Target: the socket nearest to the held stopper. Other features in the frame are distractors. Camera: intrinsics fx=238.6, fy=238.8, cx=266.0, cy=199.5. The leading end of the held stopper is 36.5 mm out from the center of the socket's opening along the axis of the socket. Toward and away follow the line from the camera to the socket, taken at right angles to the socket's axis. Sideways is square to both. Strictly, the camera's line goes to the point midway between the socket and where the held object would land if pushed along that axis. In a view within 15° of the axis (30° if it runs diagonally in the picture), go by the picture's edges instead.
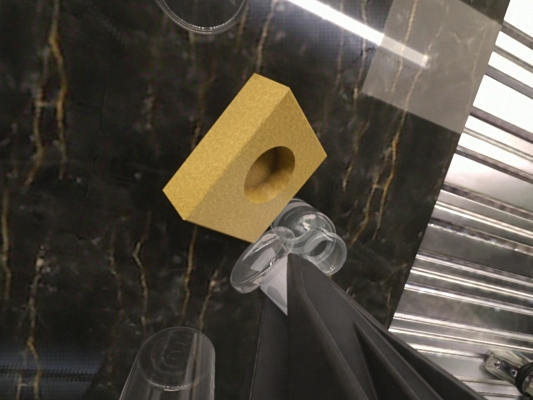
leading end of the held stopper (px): (260, 255)
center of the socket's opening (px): (271, 176)
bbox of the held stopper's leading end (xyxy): [228, 224, 287, 285]
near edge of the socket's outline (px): (257, 158)
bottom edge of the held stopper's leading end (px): (234, 285)
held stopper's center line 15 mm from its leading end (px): (282, 277)
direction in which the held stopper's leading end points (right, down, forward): [-0.67, -0.56, 0.48]
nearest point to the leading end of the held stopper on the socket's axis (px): (314, 210)
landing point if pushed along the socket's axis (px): (222, 212)
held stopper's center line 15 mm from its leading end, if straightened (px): (280, 278)
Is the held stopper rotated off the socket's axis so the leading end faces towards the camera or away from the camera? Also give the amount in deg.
towards, 6 degrees
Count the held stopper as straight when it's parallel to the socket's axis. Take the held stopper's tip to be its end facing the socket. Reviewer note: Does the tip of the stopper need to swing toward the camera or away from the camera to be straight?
The tip needs to swing 6° away from the camera.
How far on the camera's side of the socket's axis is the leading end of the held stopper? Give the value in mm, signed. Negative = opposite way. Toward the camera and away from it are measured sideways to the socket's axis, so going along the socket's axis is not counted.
+10.4
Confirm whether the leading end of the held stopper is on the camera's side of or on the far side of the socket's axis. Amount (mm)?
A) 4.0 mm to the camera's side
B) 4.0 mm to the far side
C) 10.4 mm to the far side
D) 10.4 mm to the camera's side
D
